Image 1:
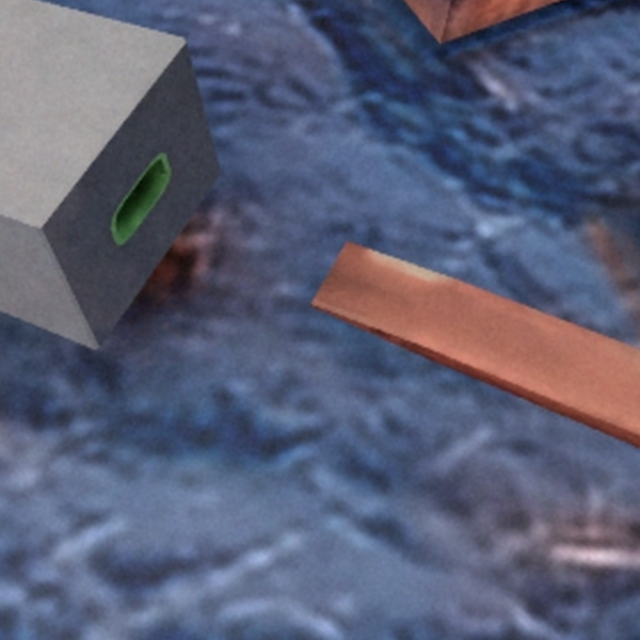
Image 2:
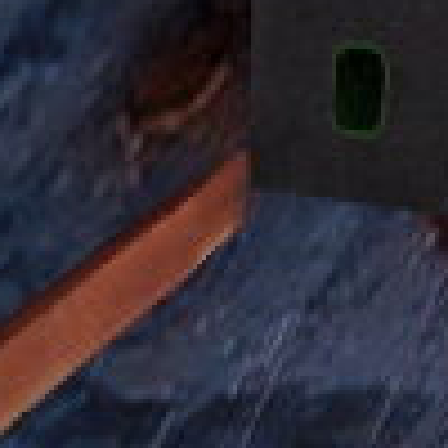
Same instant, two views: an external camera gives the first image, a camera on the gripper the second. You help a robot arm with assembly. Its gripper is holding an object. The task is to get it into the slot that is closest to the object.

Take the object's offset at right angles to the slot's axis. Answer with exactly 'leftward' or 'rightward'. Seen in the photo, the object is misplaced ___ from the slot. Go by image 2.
leftward
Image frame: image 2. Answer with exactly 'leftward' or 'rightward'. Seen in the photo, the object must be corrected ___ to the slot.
rightward
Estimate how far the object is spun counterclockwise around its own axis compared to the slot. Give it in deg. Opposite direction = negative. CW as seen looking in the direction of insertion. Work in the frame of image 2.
-1
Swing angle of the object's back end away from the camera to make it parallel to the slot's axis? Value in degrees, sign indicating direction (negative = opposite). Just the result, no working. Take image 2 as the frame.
-5
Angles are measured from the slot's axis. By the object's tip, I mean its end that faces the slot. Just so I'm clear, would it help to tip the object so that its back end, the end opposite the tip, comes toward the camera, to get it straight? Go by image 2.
Yes
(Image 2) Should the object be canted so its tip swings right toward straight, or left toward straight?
Left
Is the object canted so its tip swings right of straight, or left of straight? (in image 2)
Right
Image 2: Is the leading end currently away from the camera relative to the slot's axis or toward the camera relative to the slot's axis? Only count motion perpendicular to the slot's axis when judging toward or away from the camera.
away
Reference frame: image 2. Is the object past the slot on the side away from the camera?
Yes
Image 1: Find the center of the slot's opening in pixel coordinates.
(141, 199)
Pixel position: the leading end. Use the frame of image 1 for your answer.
(329, 272)
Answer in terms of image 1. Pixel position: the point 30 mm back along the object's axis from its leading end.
(566, 371)
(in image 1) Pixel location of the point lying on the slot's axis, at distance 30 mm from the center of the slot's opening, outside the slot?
(350, 269)
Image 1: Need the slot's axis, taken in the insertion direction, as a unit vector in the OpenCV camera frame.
[-0.86, -0.30, 0.42]
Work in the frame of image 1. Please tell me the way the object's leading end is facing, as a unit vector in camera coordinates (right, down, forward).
[-0.88, -0.37, 0.29]
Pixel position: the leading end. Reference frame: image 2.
(242, 184)
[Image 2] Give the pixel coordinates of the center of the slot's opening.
(358, 90)
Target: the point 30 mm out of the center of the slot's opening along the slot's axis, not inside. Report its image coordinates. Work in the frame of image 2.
(261, 197)
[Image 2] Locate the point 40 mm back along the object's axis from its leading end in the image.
(36, 342)
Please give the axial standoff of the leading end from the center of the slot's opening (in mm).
26.4 mm
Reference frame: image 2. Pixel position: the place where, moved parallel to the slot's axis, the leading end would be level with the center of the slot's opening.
(327, 92)
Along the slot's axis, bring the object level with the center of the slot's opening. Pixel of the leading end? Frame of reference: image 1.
(150, 212)
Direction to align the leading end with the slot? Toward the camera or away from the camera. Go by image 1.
toward
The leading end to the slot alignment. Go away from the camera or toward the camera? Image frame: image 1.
toward
